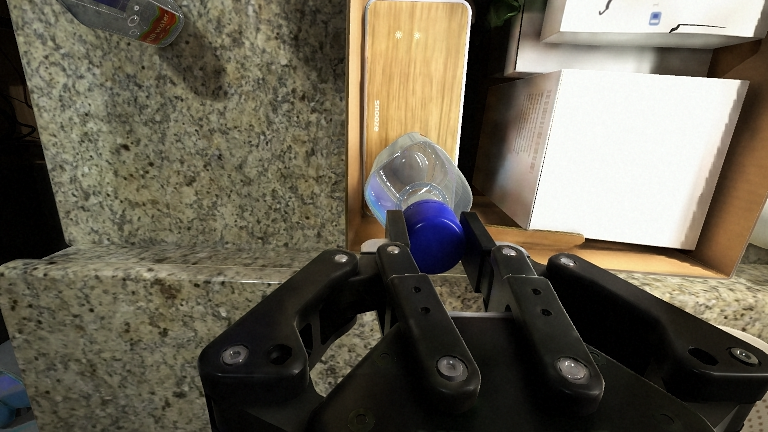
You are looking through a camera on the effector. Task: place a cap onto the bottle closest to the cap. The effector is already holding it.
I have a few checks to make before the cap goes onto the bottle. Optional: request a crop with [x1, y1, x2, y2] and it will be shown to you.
[360, 170, 460, 270]
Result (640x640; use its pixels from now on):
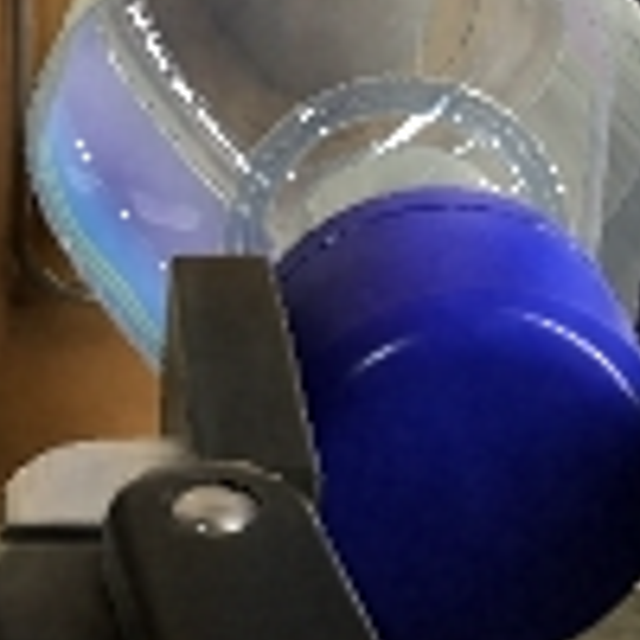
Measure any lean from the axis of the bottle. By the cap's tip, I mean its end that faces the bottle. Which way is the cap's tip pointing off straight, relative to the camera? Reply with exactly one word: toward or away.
toward
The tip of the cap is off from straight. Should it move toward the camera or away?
away
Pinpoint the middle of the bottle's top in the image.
(416, 313)
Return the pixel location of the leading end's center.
(427, 368)
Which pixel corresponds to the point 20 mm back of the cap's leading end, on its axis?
(471, 492)
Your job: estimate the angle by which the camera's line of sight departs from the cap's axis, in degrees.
27 deg
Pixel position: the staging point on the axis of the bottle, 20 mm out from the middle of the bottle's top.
(440, 390)
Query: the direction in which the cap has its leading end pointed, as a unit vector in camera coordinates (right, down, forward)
[-0.04, -0.40, 0.91]
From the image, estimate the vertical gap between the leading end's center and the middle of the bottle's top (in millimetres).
14 mm
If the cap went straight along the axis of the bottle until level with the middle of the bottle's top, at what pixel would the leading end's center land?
(411, 314)
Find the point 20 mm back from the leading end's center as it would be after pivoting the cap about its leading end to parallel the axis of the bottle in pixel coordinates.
(453, 458)
